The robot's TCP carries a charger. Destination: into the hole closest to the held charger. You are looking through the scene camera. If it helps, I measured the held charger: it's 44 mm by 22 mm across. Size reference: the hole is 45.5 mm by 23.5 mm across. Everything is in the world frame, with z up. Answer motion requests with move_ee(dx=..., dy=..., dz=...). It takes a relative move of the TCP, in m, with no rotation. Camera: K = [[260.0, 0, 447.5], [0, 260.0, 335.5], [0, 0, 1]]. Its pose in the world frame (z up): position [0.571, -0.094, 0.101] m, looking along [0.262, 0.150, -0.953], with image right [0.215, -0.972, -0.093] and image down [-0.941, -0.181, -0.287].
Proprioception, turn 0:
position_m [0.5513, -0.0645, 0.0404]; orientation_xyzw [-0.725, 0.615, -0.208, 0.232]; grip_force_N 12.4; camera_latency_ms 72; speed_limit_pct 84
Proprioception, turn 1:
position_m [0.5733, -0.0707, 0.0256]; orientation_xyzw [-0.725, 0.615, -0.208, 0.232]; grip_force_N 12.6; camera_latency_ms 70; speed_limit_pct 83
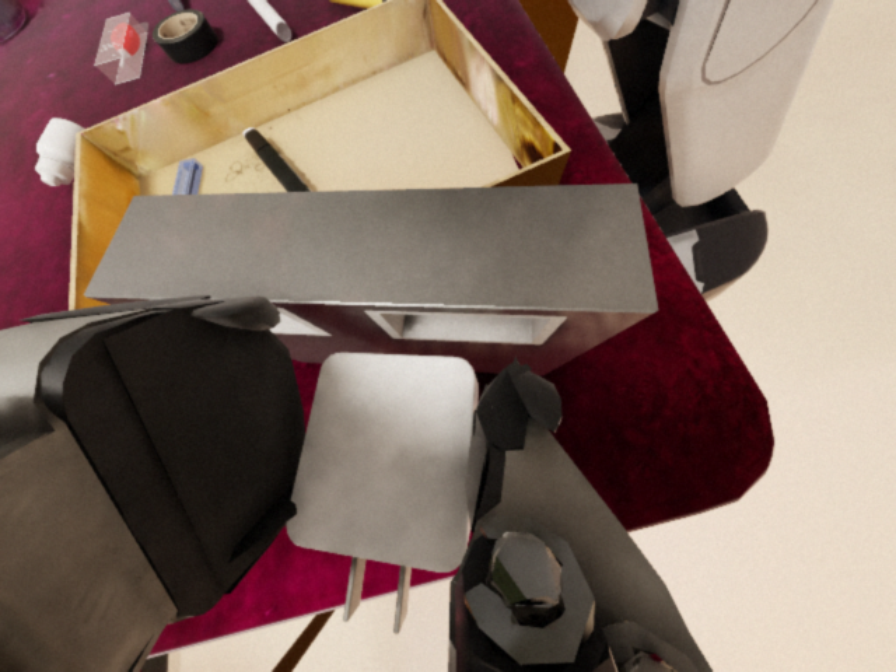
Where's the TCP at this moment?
[0.5733, -0.0707, 0.0256]
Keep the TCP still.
move_ee(dx=0.0000, dy=0.0000, dz=0.0000)
